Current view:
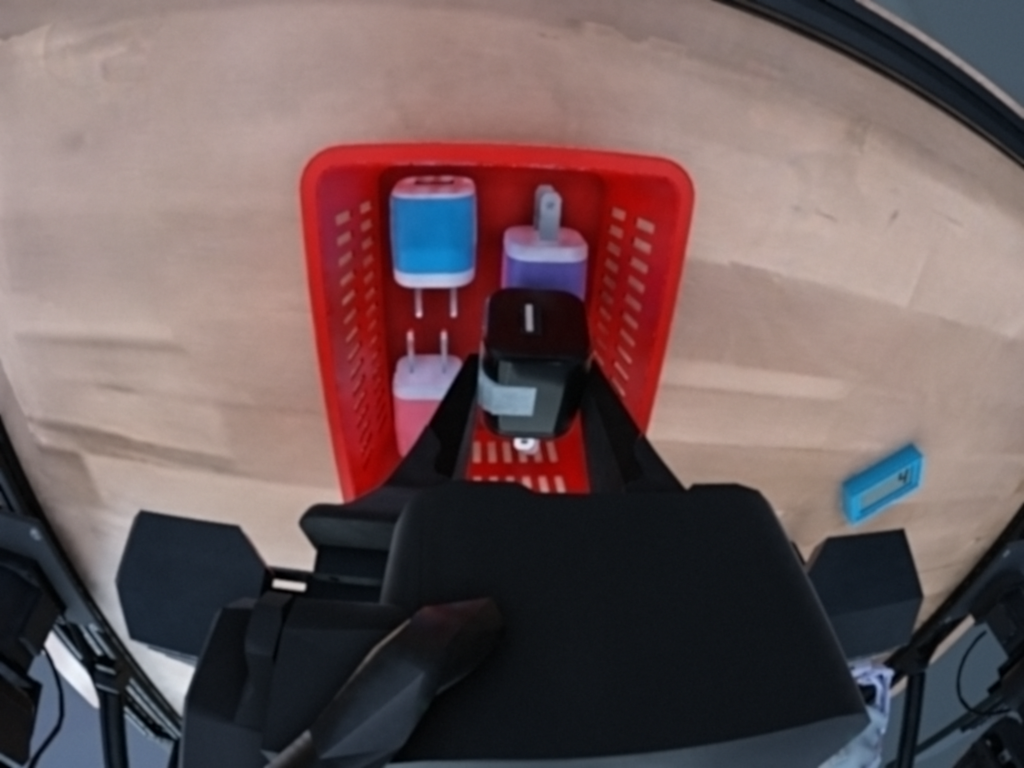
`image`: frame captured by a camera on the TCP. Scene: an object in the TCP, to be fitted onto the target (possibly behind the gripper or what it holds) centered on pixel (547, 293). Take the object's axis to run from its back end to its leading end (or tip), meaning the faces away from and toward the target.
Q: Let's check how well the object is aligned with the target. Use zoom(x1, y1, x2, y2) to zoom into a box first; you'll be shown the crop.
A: zoom(420, 240, 650, 470)
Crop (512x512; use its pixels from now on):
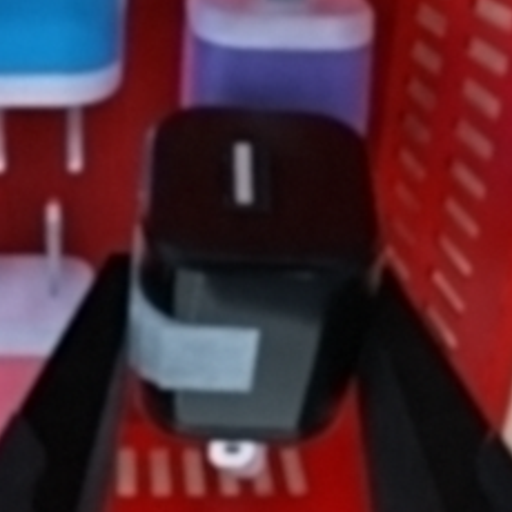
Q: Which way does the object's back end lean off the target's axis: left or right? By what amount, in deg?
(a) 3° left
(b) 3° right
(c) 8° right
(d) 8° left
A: d
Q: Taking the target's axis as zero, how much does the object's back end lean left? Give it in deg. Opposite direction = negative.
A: 8
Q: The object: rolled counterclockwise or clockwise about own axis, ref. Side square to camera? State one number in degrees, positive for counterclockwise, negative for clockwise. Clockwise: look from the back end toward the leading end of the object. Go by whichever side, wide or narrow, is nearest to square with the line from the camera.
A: -6
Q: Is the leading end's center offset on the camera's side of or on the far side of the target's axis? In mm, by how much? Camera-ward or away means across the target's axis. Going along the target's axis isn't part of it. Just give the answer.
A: 7.9 mm to the far side
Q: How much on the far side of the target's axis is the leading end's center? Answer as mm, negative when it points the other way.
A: 7.9
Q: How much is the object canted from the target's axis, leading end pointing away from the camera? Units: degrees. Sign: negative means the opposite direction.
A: -14
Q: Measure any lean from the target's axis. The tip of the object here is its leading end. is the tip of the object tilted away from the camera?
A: no
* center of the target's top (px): (284, 119)
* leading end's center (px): (247, 199)
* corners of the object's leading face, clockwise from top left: (172, 96), (345, 106), (311, 288), (162, 281)
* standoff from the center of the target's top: 6.5 mm
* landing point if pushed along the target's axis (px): (242, 180)
